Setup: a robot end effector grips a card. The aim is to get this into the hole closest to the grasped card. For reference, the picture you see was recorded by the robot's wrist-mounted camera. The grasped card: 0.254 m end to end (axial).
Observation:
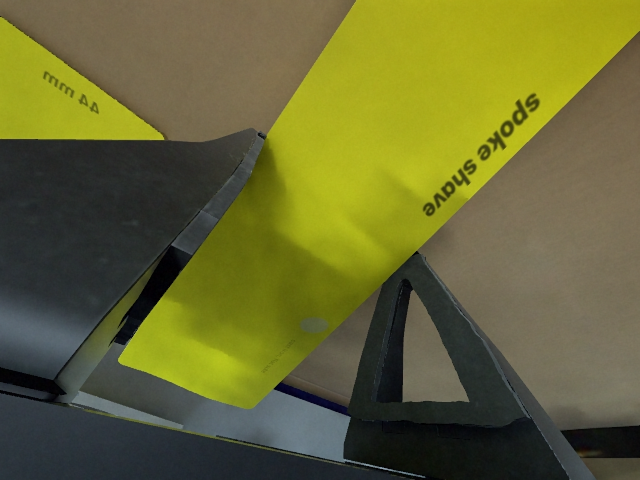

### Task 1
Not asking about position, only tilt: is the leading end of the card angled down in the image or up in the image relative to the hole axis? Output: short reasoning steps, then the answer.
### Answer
Leading end at [189, 389]
50 mm back along its center line: [239, 331]
If it were straight, that would be at [237, 370]
The difference has a component of 41.3 px up in the image
At about 2.34 px/mm, that's 41.3 / 2.34 = 17.6 mm
Its back end leans asin(17.6 / 50) = 21° that way, so its leading end points down in the image
Answer: Down

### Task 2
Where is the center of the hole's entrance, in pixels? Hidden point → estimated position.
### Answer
[113, 416]

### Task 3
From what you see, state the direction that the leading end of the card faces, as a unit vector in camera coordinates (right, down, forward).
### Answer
[-0.62, 0.72, 0.30]

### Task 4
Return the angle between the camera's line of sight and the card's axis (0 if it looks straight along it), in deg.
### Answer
35

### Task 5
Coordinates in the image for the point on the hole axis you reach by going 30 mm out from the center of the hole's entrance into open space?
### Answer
[122, 412]

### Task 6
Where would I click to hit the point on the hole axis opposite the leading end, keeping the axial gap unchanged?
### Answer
[187, 386]

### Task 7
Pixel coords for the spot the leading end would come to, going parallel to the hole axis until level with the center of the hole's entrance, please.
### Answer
[114, 418]
